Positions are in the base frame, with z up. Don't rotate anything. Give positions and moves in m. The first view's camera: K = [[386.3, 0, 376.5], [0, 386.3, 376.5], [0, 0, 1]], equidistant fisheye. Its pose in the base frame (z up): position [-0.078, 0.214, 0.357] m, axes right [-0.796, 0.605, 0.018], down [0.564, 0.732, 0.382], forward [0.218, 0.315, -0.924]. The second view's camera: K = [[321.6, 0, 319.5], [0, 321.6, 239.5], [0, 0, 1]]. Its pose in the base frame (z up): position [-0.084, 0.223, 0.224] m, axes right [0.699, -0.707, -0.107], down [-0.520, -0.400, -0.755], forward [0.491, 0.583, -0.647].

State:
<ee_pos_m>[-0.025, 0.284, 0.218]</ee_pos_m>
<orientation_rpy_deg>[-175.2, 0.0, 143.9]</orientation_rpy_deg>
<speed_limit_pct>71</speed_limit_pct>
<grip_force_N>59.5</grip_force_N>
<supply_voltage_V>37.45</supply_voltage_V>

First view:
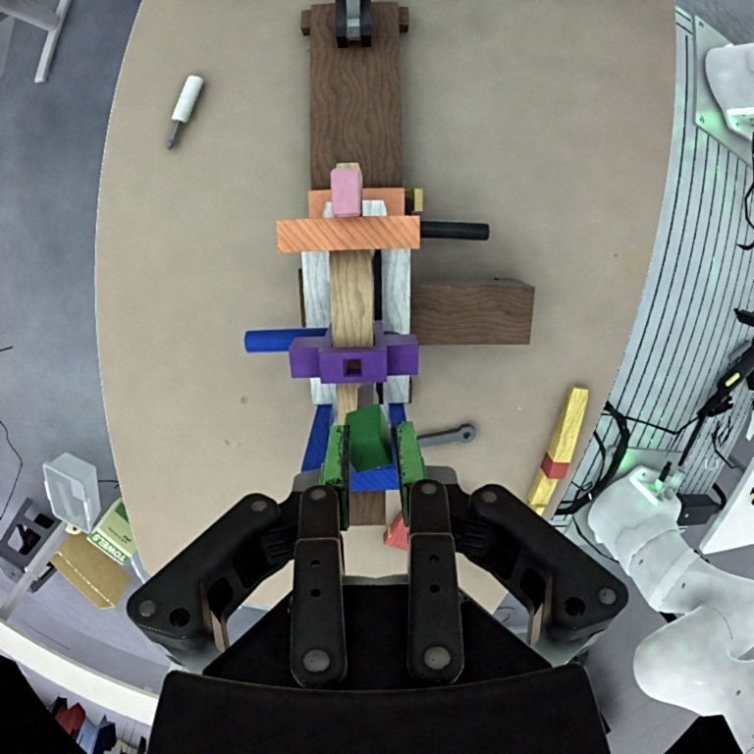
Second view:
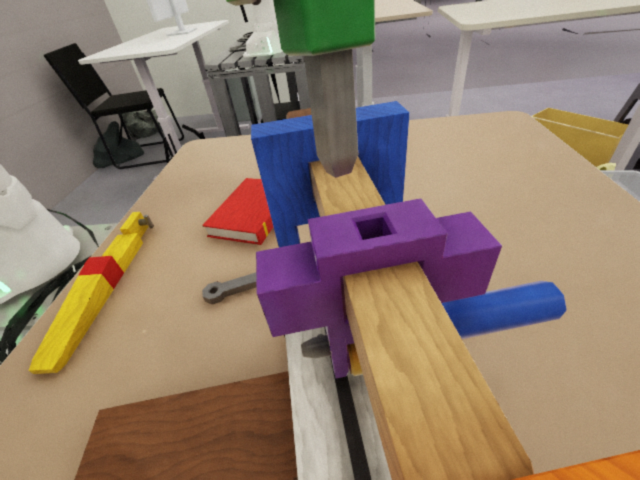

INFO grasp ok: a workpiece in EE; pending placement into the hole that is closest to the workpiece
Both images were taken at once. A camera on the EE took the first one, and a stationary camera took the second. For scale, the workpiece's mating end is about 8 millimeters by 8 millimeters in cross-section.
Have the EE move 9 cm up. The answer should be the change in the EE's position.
[0.000, 0.000, 0.090]
